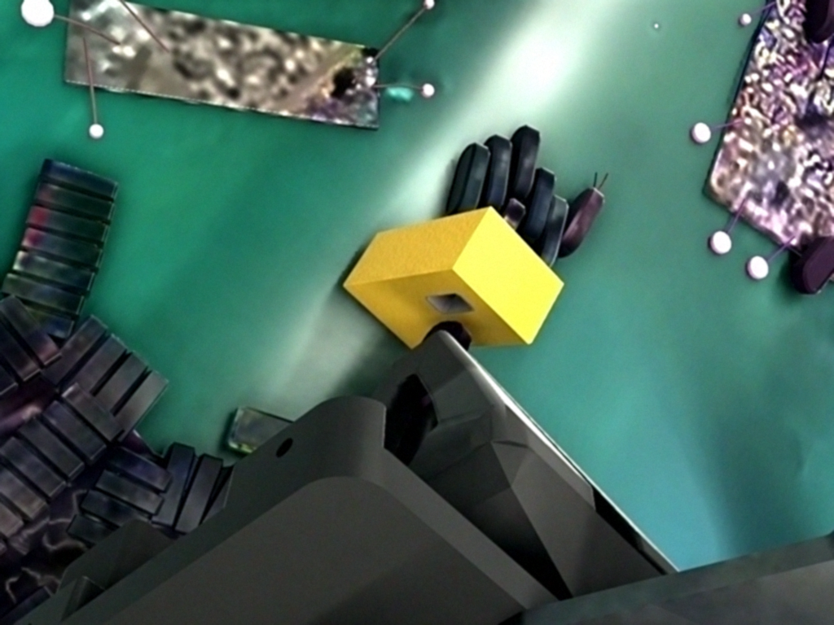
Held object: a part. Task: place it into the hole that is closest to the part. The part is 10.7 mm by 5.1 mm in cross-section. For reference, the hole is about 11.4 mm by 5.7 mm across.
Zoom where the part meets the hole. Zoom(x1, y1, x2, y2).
zoom(400, 240, 510, 350)
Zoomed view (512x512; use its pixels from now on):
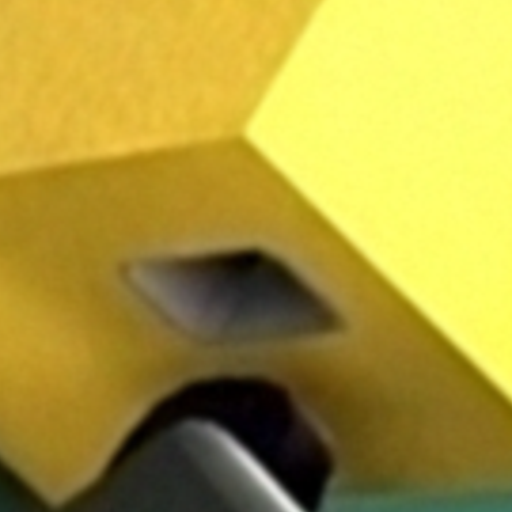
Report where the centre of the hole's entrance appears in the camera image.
[231, 297]
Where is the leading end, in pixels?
[272, 398]
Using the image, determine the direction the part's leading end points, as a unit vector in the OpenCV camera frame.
[0.53, -0.77, 0.37]
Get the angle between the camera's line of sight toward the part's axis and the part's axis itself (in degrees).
68°
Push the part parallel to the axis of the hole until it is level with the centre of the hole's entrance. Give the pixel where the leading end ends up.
[283, 379]
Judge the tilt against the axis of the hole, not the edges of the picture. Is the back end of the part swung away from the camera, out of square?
Yes
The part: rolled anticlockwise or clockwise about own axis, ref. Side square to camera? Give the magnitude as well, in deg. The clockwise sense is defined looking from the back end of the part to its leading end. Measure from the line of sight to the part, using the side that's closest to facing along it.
Clockwise, 36°
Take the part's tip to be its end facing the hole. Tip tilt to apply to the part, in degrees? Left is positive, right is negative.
+3°
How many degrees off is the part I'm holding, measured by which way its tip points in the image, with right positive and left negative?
3°
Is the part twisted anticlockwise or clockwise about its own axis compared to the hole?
Clockwise
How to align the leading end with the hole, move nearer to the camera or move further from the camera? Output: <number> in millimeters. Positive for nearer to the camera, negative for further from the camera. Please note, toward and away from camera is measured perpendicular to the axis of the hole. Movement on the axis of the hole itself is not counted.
+5
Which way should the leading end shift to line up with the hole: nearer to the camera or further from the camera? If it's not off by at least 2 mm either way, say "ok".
Nearer
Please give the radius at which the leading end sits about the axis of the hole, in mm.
6 mm
